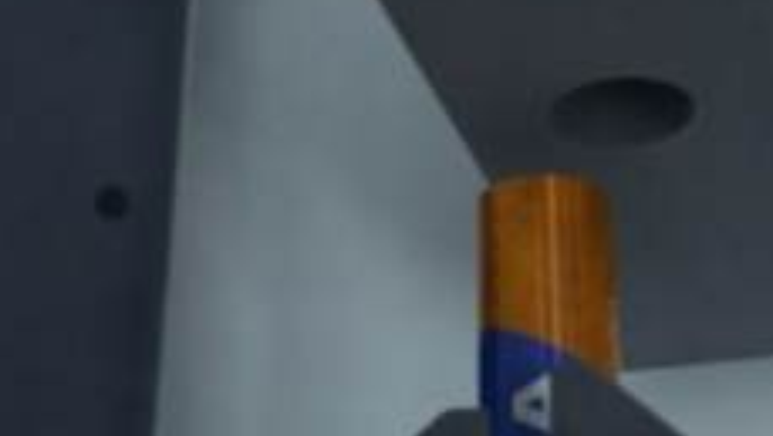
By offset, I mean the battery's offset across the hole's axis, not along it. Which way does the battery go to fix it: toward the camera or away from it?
Toward the camera, 2 mm.

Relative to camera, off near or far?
Far

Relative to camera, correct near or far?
Near

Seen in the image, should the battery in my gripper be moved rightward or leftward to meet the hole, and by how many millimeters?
Rightward, 6 mm

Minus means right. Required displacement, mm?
-6 mm

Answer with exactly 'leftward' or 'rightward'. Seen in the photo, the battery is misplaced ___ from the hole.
leftward
